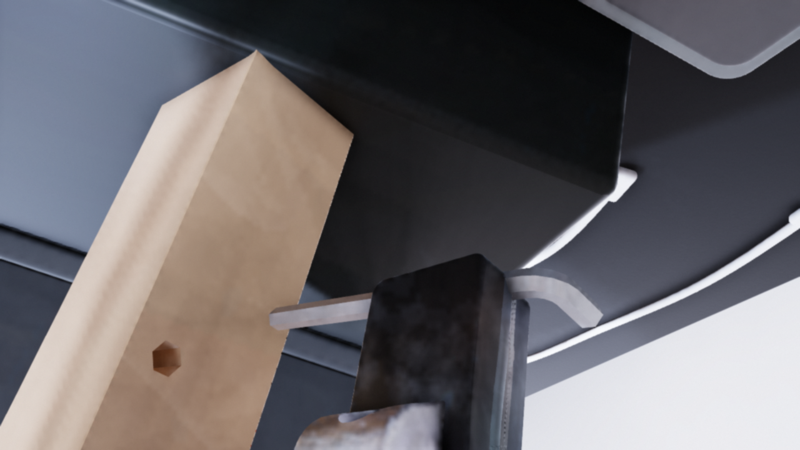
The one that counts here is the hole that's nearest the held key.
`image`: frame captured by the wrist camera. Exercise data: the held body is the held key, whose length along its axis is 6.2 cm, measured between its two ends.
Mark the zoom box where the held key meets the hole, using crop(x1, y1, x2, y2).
crop(140, 150, 440, 450)
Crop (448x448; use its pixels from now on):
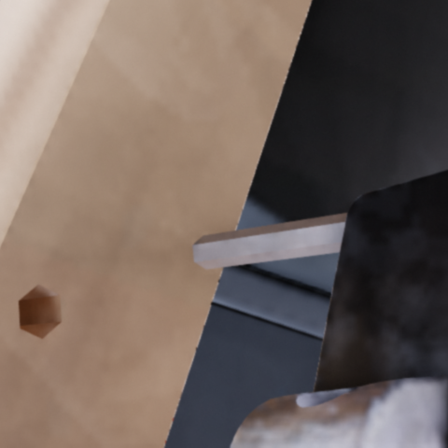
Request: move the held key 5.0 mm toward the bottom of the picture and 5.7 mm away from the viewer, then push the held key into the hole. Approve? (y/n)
No. That move goes the wrong way. Swing the held key's tail end 3 degrees toward the viewer, pivoting on its leading end. Shift the held key 5.0 mm toward the bottom of the picture and 5.7 mm toward the viewer. Then slide it straight in.
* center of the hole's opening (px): [40, 311]
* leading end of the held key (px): [204, 252]
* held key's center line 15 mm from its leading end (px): [285, 241]
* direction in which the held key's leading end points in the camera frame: [-0.76, 0.17, 0.62]
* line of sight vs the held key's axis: 41 degrees
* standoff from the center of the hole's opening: 32.3 mm
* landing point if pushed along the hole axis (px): [71, 272]
